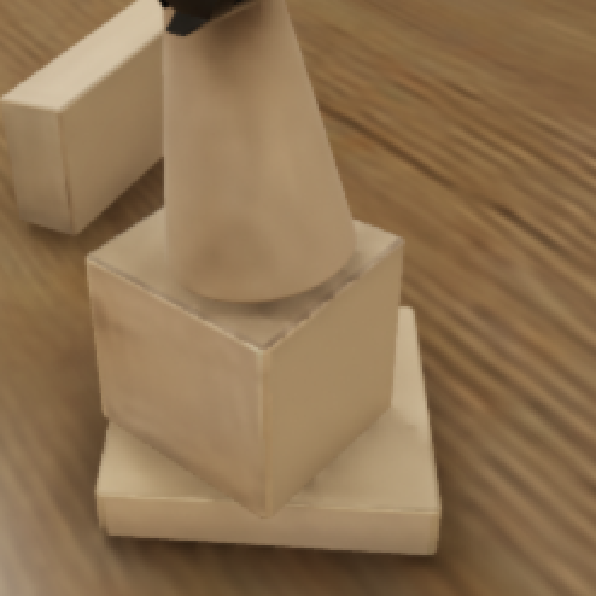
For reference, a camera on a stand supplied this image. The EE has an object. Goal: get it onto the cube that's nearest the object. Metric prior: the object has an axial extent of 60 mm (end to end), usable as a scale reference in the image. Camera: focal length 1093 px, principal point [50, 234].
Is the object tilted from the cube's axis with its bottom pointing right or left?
Right
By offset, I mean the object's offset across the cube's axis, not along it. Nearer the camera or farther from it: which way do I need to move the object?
Farther from it.
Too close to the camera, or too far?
Too close.
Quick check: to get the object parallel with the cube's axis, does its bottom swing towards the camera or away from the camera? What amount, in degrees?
1° away
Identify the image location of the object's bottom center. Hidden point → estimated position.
[259, 247]
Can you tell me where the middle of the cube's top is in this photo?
[241, 246]
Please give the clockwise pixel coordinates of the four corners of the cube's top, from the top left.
[80, 256], [223, 164], [408, 237], [265, 352]
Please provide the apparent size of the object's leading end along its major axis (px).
192
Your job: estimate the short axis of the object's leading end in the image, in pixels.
106
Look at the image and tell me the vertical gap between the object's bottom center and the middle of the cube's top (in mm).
1.7
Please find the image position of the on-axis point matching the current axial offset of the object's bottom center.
[241, 236]
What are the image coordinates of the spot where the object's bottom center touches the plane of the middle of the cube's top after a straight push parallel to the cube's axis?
[259, 258]
